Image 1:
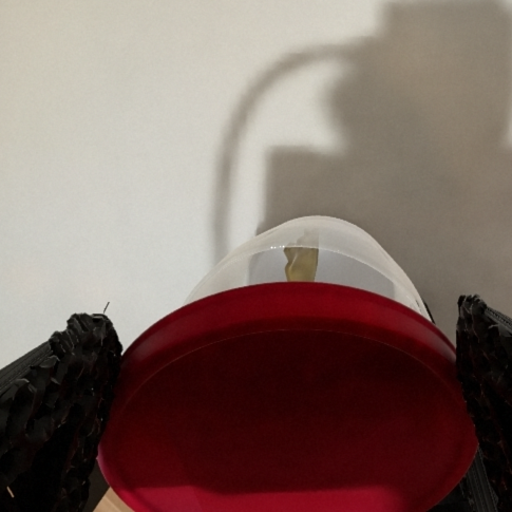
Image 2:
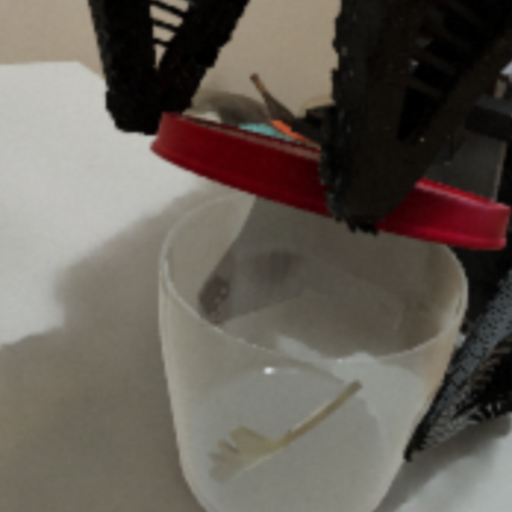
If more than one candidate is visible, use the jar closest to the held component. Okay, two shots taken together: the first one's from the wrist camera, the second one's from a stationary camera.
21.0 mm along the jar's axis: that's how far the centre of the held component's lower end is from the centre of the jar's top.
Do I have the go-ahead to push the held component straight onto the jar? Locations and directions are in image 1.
Not yet. Tilt the held component's tail end 12 deg left and 18 deg to the near side, pivoting on its leading end. Then push it straight on.
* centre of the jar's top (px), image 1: (300,380)
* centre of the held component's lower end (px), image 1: (291,423)
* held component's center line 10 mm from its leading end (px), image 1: (292,459)
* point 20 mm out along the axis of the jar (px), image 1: (293,420)
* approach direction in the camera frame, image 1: [0.11, -0.16, 0.98]
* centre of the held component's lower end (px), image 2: (329,192)
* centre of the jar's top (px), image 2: (318,254)
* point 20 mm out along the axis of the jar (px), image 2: (327,195)
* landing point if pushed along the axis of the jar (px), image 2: (319,254)
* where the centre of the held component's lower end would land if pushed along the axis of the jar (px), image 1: (299,381)
